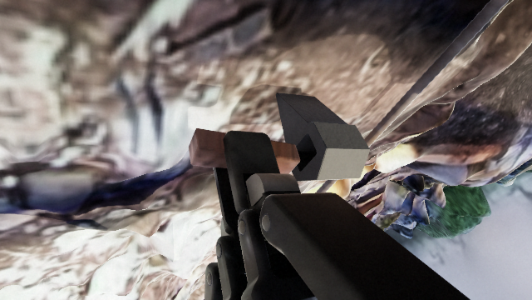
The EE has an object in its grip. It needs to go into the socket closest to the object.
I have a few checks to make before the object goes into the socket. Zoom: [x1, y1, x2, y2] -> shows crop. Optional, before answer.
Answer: [190, 90, 400, 300]
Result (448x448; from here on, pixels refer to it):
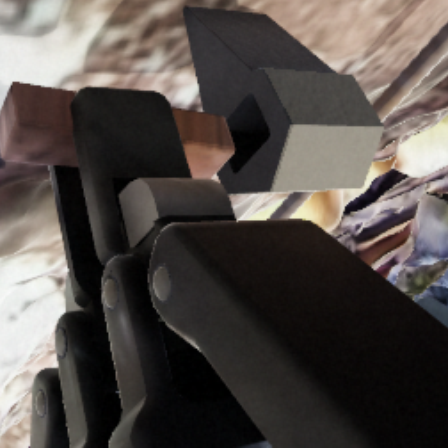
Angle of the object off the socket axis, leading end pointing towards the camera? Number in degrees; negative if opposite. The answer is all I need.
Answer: 4
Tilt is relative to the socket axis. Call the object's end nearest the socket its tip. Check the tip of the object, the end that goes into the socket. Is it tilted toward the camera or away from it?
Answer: Toward the camera
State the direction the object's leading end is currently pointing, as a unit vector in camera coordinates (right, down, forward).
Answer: [0.87, 0.11, 0.47]
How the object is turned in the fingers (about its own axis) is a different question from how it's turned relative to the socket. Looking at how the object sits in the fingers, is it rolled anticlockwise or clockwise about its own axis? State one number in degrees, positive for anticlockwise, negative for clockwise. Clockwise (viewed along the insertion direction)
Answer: 0
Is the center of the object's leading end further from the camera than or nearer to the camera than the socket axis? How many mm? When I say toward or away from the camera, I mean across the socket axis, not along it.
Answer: Nearer, 13 mm
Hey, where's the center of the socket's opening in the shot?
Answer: (242, 133)
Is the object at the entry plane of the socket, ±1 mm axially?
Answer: No
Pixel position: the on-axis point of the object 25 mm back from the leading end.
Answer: (124, 139)
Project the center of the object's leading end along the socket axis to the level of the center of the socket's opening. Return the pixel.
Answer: (275, 150)
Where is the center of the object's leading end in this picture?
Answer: (218, 150)
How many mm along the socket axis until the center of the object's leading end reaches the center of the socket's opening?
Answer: 18 mm
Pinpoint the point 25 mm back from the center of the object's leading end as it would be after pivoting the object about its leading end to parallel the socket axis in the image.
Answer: (128, 150)
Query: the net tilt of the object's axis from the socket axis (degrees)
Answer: 7°
